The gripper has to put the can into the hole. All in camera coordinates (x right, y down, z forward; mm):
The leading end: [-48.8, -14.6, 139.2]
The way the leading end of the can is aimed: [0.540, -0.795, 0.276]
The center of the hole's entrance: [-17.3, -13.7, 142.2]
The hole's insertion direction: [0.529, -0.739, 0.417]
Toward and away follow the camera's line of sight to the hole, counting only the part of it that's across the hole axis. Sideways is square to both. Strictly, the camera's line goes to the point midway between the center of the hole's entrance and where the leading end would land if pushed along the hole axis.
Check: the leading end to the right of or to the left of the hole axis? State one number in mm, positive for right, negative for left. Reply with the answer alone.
-24

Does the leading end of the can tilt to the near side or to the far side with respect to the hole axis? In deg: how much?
Near side, 8°

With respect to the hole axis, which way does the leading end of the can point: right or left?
Left
